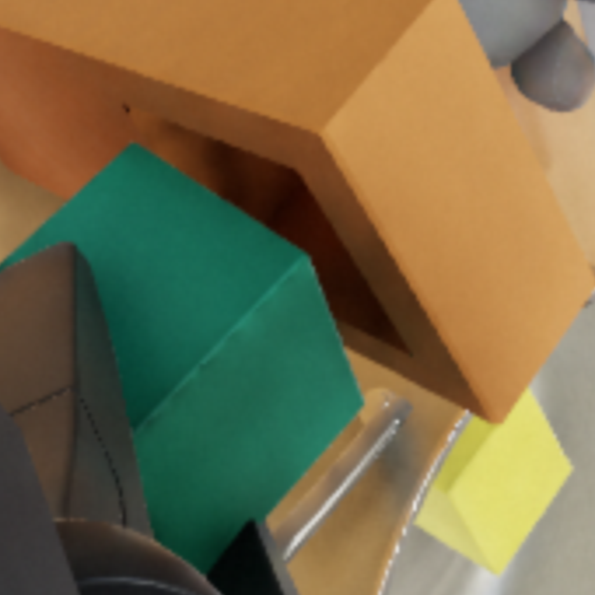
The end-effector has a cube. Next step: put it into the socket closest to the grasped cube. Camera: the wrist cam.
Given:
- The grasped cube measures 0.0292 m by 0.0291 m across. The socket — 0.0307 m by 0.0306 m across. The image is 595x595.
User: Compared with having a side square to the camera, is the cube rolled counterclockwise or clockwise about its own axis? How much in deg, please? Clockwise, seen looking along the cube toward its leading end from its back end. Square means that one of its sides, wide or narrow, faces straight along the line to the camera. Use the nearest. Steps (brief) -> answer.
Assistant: Across its leading end, its midline runs from [168, 212] to [341, 333]
Square to the camera, that would run from [162, 179] to [339, 362]
So it's rolled about 36° counterclockwise
Answer: Counterclockwise, 36°

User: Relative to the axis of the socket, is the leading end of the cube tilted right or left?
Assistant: Right

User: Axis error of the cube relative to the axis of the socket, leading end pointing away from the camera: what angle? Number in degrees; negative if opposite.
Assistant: 1

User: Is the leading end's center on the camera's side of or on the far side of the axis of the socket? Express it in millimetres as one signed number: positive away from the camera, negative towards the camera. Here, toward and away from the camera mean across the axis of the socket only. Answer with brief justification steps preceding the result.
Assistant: Leading end at [248, 268], socket at [261, 224]
Gap along the axis ≈ 3.0 mm
Pushed straight in, it lands at [264, 250]
Its miss has a component of 16.8 px away from the camera
Scale that way ≈ 2.5 px/mm
Offset = 16.8 / 2.5 = 6.7 mm
Answer: 6.7

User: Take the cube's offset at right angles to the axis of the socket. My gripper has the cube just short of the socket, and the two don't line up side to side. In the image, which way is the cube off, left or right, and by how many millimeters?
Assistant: Right, 2.1 mm

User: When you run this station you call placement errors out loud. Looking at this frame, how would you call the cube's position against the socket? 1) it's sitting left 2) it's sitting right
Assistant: 2

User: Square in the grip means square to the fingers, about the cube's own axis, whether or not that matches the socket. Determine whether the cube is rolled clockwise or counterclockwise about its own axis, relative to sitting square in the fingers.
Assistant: Clockwise

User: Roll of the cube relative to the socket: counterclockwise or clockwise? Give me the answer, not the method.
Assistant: Clockwise
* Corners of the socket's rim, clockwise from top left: [120, 102], [297, 170], [414, 357], [233, 266]
